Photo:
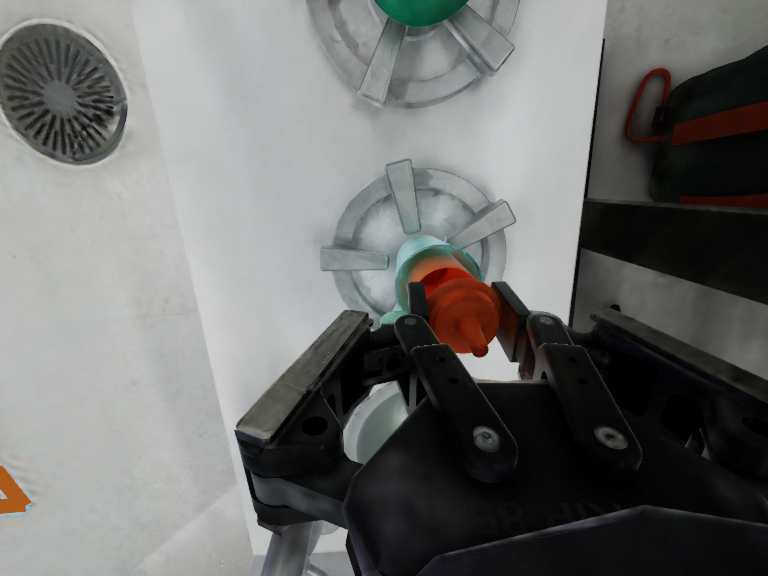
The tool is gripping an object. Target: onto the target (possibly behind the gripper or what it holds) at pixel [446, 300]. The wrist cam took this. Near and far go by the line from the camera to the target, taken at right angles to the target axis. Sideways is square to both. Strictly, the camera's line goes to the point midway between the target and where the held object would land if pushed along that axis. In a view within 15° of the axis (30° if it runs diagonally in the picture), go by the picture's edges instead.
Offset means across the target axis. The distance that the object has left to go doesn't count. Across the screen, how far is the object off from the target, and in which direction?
2.4 mm to the right

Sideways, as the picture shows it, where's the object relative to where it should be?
Too far right
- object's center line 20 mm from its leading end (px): (473, 337)

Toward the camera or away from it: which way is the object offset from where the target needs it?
Away
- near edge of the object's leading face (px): (442, 283)

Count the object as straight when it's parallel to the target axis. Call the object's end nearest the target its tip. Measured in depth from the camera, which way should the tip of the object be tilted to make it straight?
Away from the camera
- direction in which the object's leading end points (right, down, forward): [-0.04, -0.38, 0.93]
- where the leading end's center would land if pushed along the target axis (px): (452, 301)
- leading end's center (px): (460, 314)
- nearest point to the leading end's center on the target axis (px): (453, 313)
